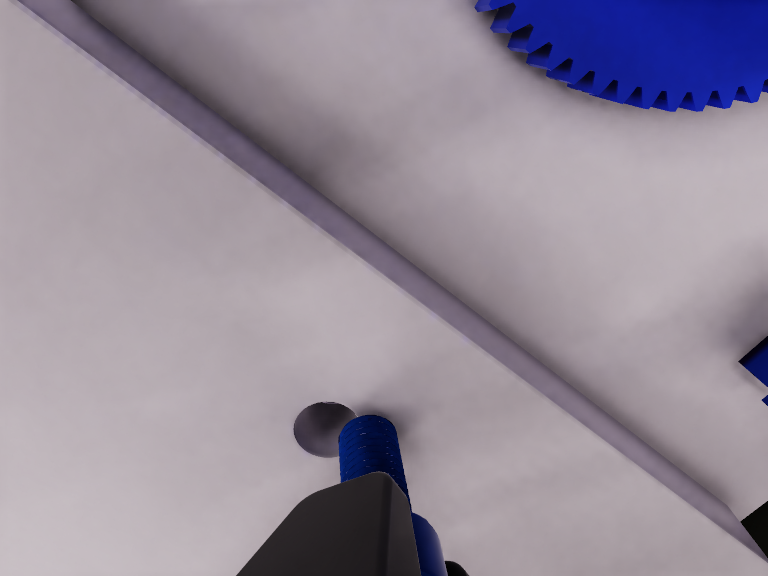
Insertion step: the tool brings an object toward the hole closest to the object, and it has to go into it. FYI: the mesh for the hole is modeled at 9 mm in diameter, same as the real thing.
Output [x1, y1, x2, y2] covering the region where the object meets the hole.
[250, 306, 520, 576]
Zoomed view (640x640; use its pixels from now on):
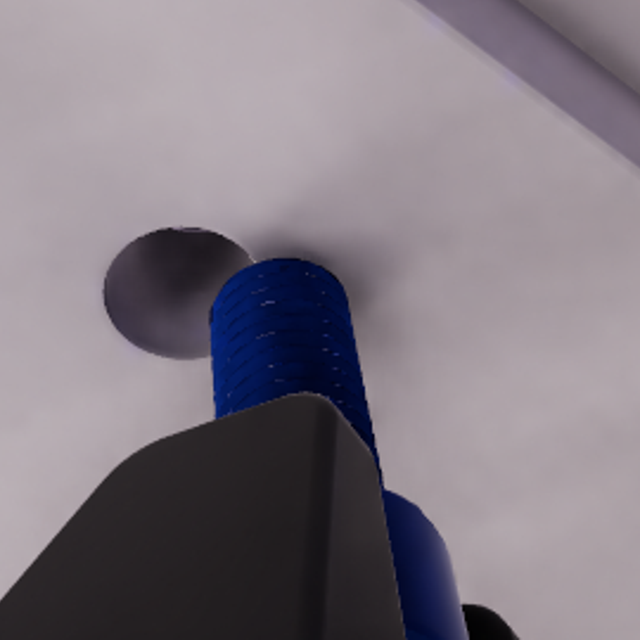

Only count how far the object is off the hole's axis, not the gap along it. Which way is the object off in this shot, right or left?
It's off to the right.

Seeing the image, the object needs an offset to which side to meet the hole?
The left

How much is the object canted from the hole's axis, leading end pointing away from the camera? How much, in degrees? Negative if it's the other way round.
0.4

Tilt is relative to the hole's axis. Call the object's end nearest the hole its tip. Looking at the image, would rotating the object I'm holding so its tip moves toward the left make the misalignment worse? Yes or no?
Yes

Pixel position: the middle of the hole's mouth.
(183, 296)

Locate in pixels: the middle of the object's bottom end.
(279, 310)

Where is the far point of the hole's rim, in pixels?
(182, 360)

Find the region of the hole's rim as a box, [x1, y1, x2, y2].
[106, 231, 261, 359]

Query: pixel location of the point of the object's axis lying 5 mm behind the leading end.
(285, 366)

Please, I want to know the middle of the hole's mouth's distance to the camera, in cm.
8.7 cm

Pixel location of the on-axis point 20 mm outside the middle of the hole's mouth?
(159, 562)

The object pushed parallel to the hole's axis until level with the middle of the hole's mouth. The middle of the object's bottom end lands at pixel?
(279, 297)

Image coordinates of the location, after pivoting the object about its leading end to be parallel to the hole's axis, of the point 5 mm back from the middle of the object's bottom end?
(279, 366)

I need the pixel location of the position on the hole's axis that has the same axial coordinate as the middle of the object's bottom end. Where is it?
(182, 310)
